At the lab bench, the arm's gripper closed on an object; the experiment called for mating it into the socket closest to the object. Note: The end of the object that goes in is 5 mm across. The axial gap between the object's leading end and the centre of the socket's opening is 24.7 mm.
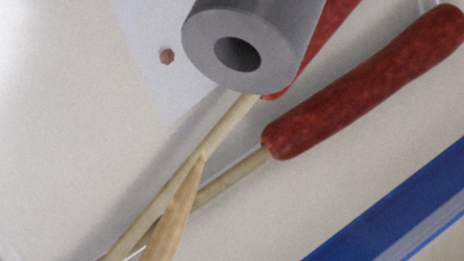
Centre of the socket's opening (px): (237, 55)
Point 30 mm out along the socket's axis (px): (179, 178)
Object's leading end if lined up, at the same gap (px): (190, 154)
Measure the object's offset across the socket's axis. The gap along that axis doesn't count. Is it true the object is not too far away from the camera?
Yes
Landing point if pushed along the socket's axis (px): (253, 46)
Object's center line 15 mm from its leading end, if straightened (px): (173, 220)
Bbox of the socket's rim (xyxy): [213, 36, 261, 72]
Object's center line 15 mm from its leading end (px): (173, 220)
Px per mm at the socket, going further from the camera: 3.1
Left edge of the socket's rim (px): (214, 44)
